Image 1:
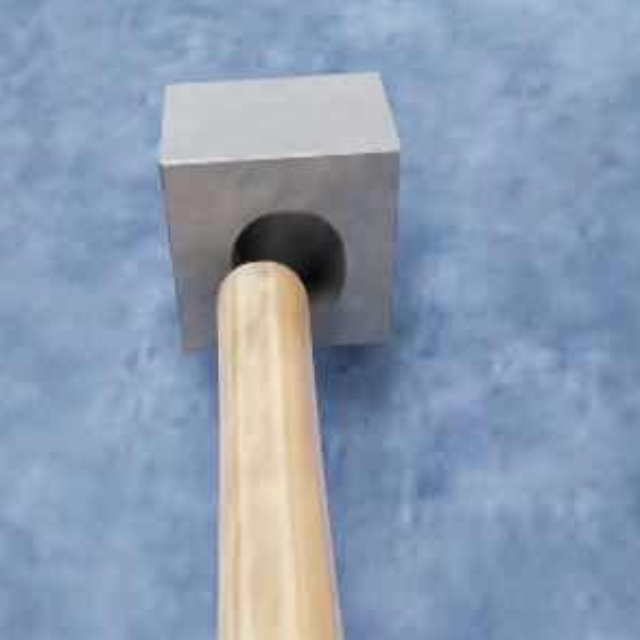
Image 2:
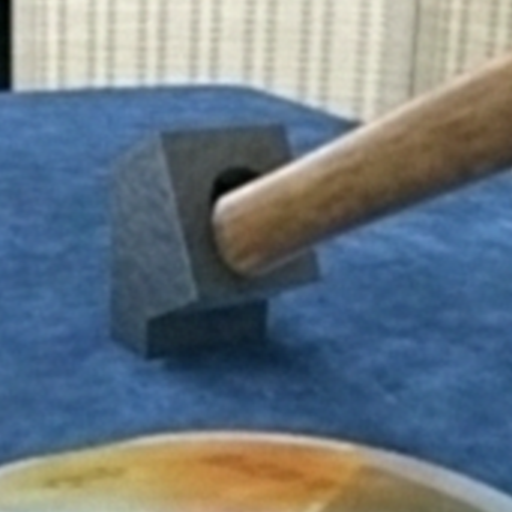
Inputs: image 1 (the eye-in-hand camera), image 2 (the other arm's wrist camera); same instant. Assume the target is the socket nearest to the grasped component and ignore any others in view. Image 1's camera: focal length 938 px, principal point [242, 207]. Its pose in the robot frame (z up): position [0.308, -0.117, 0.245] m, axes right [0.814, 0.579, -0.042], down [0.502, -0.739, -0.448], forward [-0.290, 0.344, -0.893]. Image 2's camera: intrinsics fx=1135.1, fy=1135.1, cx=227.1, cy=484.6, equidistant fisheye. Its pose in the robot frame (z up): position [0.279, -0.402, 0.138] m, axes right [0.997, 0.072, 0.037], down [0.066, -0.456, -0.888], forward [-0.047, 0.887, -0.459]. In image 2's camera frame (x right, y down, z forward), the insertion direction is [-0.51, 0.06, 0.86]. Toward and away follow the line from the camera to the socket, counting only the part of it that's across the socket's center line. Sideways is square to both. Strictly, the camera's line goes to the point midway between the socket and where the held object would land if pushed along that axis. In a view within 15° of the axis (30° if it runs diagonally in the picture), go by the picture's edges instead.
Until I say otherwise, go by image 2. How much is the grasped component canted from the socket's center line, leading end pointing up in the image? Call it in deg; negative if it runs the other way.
-1

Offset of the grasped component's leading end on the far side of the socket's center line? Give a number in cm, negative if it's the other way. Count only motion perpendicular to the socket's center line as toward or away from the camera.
-0.80

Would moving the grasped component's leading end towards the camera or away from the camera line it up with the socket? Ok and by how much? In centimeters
Away, 0.80 cm

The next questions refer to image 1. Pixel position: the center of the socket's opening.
[289, 269]

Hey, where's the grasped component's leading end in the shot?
[262, 304]

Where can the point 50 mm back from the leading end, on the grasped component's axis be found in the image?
[272, 485]

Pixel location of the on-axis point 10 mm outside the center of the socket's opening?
[291, 298]

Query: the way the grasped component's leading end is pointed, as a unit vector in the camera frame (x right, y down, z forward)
[-0.02, -0.57, 0.82]

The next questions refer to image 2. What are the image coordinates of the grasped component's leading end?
[241, 236]

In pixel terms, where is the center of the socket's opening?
[247, 214]

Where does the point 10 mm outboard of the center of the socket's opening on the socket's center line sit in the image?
[264, 206]

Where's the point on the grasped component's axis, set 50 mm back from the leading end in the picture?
[334, 191]

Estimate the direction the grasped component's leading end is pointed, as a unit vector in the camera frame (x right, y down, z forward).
[-0.51, 0.07, 0.86]

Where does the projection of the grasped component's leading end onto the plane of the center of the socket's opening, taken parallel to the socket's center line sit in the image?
[236, 238]

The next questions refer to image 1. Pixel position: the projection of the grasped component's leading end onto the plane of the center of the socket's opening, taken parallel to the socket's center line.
[262, 295]
